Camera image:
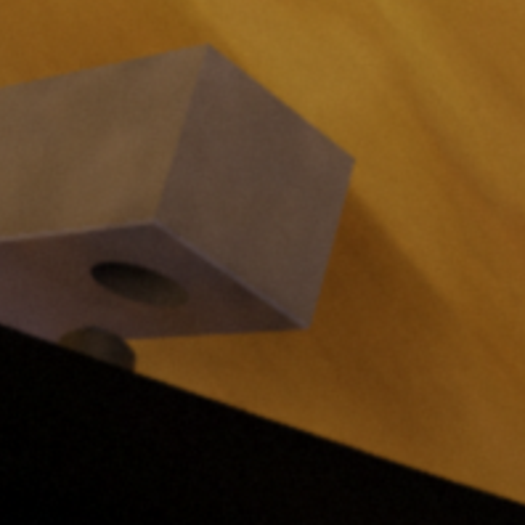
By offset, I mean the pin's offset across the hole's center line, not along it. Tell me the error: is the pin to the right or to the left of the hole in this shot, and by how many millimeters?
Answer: To the left, 3 millimeters

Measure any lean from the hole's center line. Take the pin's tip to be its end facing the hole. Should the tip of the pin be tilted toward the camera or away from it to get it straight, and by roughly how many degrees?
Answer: Toward the camera, 15°

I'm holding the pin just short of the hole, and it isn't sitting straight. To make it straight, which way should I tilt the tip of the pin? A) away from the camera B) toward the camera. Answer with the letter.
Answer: B

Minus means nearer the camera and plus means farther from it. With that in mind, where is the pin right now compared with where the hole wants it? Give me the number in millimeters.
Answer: -3 mm

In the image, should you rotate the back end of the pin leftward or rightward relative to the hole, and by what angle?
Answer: Leftward, 3°
